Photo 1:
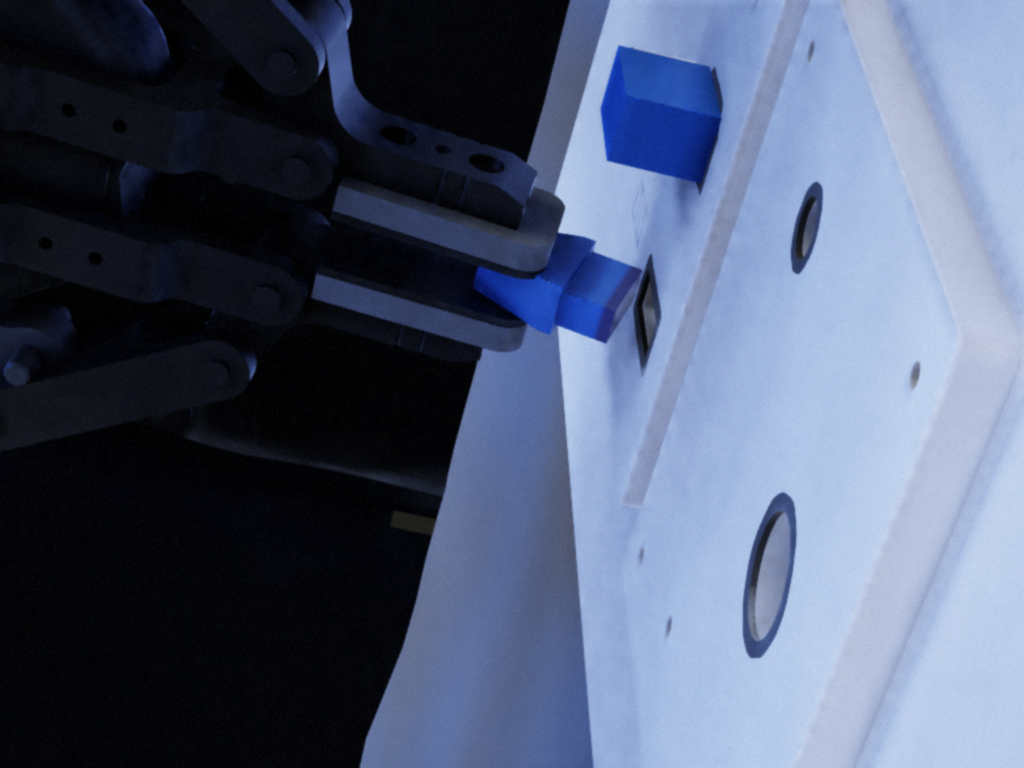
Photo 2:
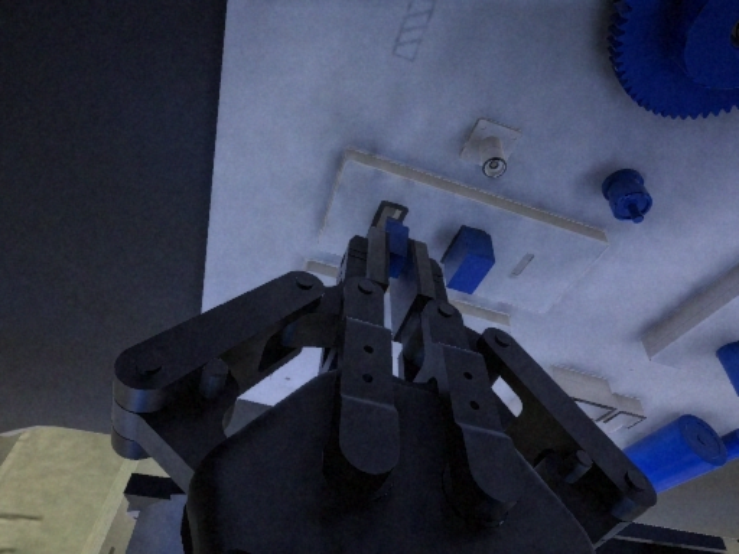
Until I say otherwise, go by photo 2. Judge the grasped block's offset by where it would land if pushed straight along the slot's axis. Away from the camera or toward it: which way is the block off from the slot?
away
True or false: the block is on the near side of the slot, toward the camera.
False
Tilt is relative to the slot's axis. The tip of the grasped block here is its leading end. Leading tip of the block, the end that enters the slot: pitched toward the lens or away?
Away
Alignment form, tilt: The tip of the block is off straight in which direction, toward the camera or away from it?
The tip is off straight by 19° away from the camera.
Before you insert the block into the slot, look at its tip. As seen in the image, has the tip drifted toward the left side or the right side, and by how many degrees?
The left side, 5 degrees
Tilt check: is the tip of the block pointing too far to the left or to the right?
left
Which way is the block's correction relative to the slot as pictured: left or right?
Left
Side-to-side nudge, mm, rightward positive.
-1 mm
